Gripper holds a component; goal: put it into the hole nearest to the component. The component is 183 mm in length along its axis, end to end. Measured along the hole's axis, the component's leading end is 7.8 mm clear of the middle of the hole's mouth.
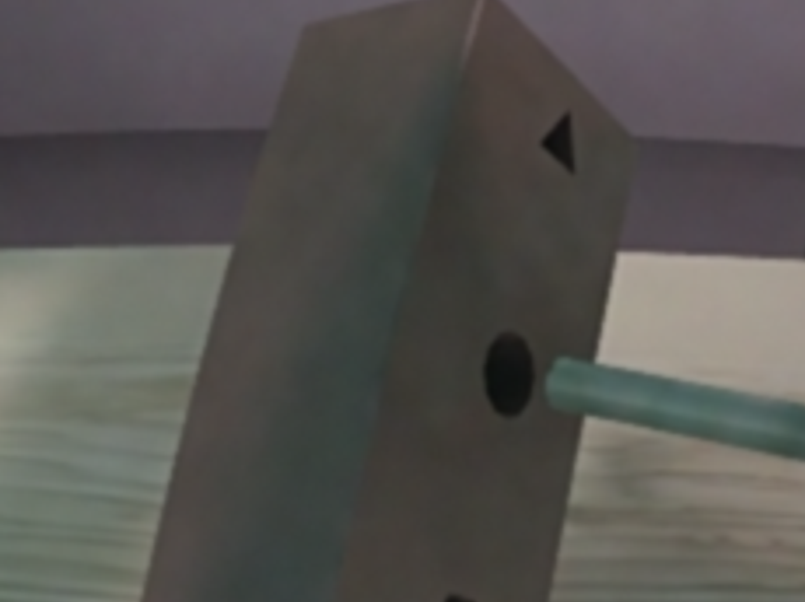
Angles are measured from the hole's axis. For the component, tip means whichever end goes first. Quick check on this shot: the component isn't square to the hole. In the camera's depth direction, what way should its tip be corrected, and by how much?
Away from the camera, 8°

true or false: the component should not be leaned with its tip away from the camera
false

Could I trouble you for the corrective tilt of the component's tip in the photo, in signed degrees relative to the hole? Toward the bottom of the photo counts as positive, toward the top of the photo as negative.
+10°

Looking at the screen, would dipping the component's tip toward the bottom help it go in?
Yes
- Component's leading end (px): [553, 382]
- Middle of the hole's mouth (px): [509, 374]
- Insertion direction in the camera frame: [-0.87, -0.06, 0.49]
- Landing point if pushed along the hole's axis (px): [501, 382]
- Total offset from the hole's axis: 2 mm
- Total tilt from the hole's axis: 13°
